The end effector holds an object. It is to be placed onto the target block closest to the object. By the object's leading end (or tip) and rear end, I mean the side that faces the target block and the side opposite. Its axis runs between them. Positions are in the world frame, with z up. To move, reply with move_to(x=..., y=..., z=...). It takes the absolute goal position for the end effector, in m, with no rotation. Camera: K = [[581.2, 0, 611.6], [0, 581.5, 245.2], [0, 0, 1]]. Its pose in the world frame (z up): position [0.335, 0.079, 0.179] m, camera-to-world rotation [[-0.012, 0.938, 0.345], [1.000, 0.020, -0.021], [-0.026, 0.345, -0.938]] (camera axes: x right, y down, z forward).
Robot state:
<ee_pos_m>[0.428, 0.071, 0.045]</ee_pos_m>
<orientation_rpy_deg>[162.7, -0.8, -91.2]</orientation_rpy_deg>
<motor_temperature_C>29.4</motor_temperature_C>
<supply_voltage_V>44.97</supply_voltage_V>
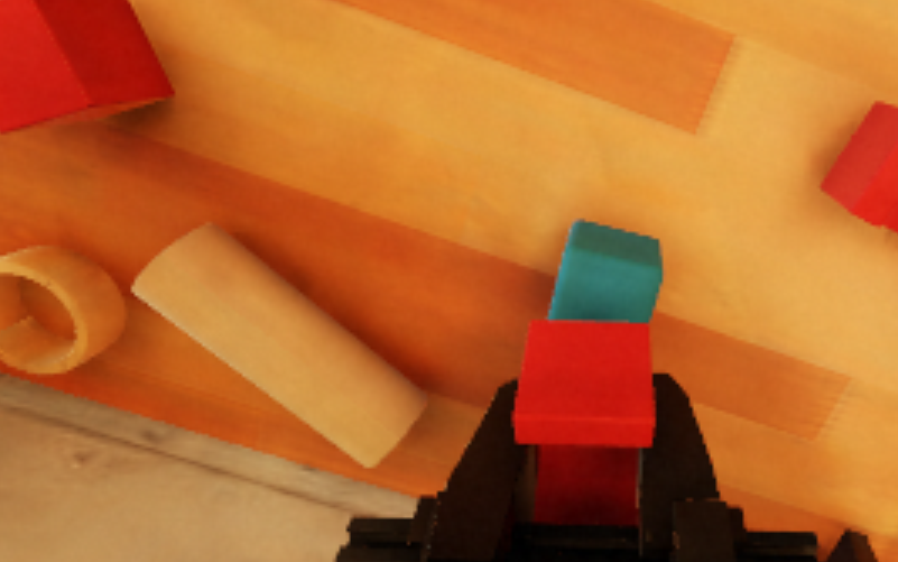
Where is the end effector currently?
[0.428, 0.071, 0.045]
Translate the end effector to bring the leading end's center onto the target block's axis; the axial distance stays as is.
move_to(x=0.422, y=0.070, z=0.045)
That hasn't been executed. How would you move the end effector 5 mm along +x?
move_to(x=0.433, y=0.071, z=0.045)
